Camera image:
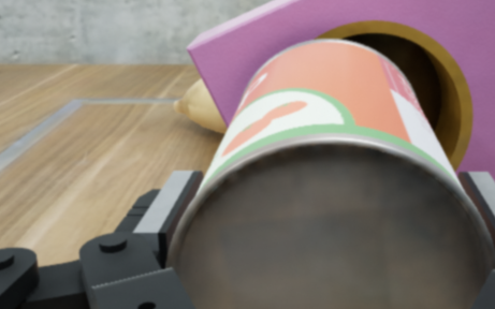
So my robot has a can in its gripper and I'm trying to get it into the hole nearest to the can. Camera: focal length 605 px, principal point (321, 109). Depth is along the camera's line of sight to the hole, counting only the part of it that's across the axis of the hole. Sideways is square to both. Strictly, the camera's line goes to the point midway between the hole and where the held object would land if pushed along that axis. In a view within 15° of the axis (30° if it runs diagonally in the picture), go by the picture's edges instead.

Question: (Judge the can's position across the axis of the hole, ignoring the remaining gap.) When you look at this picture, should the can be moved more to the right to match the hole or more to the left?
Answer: right
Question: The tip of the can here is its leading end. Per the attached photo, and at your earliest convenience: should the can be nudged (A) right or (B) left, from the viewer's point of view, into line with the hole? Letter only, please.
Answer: A
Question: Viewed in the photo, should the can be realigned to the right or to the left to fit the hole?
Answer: Right
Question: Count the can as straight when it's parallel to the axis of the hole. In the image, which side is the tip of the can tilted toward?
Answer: Right
